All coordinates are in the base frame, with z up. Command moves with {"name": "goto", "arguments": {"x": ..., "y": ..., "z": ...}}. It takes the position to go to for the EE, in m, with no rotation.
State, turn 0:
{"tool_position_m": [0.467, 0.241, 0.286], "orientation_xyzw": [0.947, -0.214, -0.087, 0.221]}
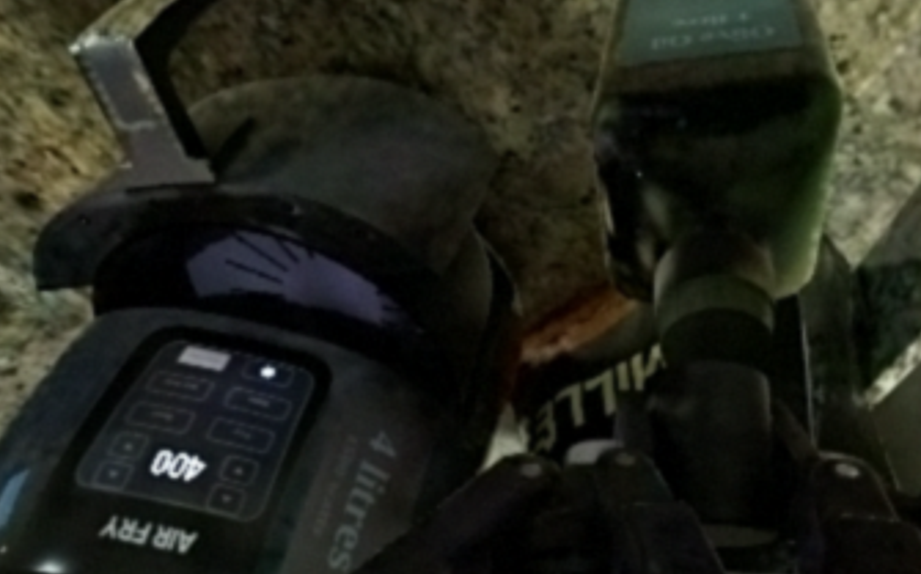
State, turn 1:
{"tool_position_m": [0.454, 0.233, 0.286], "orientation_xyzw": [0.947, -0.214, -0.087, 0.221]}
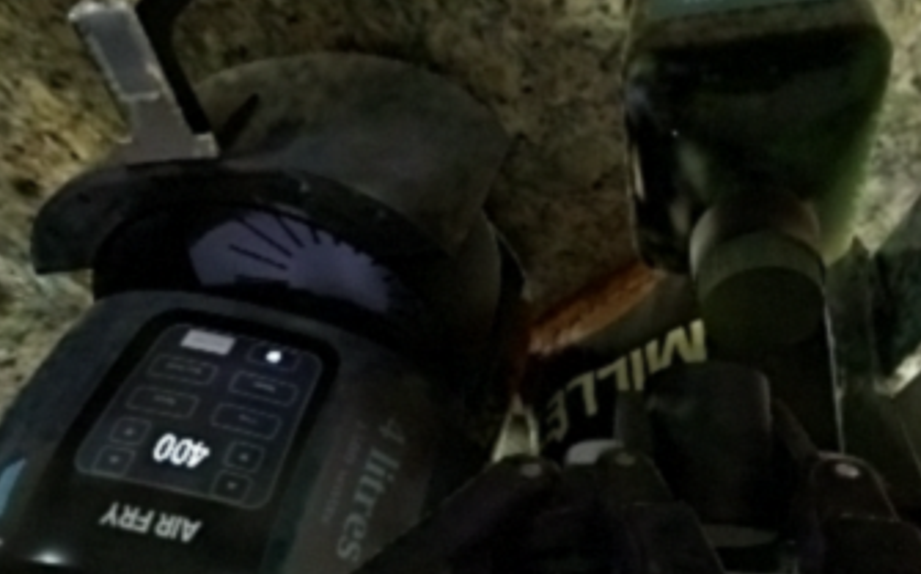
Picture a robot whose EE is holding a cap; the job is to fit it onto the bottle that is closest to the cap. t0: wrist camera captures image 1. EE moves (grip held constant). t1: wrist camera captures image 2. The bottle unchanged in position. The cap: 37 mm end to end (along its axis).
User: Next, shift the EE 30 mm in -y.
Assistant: {"name": "goto", "arguments": {"x": 0.454, "y": 0.203, "z": 0.286}}
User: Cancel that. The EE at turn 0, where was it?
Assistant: [0.467, 0.241, 0.286]
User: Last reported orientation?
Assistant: [0.947, -0.214, -0.087, 0.221]
